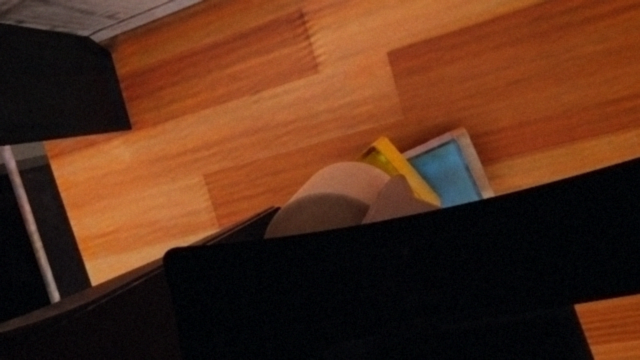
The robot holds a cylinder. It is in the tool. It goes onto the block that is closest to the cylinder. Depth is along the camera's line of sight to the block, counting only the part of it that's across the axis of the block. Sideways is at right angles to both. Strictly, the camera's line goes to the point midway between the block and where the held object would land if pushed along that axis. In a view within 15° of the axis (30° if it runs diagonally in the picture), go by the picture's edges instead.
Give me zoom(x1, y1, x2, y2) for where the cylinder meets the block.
zoom(200, 30, 530, 360)
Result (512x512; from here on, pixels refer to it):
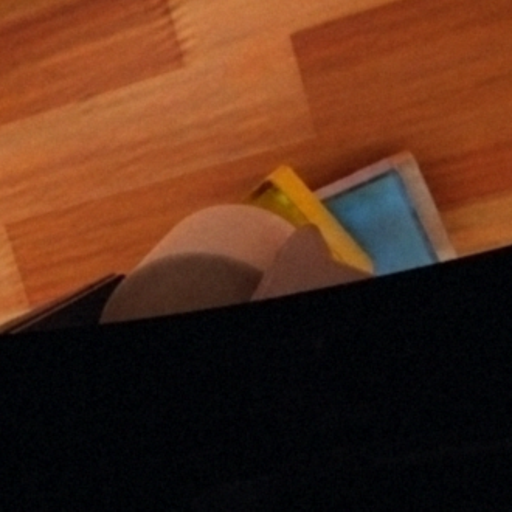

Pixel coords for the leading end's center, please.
(236, 288)

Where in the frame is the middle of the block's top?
(260, 289)

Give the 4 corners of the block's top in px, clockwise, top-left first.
(150, 279), (268, 175), (377, 299), (252, 396)

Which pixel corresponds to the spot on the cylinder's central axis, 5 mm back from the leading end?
(232, 298)

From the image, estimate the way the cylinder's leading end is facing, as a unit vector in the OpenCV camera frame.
[0.22, -0.24, 0.95]

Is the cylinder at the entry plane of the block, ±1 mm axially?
No

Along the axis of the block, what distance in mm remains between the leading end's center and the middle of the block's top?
13.4 mm

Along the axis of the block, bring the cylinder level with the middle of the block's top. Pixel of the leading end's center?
(249, 270)

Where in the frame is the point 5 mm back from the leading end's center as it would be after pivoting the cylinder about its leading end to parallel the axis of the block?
(231, 296)

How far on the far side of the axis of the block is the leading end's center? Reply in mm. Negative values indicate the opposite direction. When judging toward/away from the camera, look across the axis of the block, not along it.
-1.9

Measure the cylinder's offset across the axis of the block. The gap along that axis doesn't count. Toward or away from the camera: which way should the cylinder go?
Away from the camera

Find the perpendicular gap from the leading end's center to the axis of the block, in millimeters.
4.0 mm
